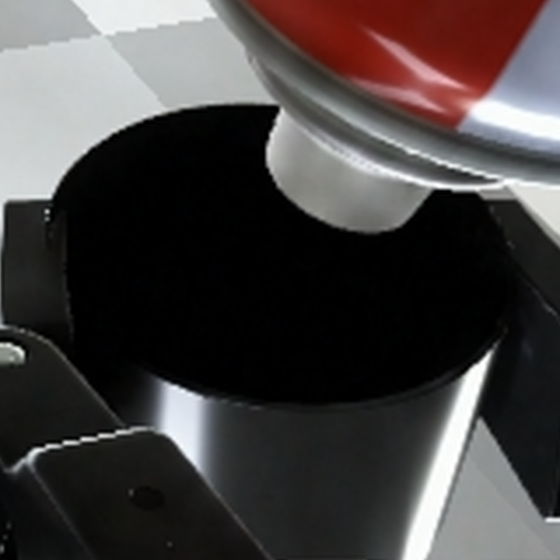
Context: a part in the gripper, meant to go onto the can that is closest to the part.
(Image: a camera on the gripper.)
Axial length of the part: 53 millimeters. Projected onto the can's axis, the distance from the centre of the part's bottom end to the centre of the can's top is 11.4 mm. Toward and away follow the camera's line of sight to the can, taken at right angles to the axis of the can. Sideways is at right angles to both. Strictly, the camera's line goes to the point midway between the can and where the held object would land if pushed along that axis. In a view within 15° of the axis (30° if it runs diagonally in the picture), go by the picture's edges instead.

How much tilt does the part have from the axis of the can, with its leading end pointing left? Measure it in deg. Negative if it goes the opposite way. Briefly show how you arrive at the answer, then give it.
Leading end at (274, 234)
30 mm back along its center line: (247, 411)
If it were straight, that would be at (188, 394)
The difference has a component of 60.2 px right
At about 8.03 px/mm, that's 60.2 / 8.03 = 7.5 mm
Its tail end leans asin(7.5 / 30) = 14° that way, so its leading end points left
=> 14

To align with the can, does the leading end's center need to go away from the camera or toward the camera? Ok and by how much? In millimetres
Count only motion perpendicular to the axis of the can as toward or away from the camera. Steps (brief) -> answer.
Leading end at (274, 234), can at (337, 181)
Gap along the axis ≈ 11.4 mm
Pushed straight on, it lands at (312, 162)
Its miss has a component of 5.1 px away from the camera
Scale that way ≈ 5.35 px/mm
Offset = 5.1 / 5.35 = 1.0 mm
=> toward, 1.0 mm
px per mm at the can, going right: 9.6
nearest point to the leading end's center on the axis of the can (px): (297, 253)
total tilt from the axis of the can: 15°
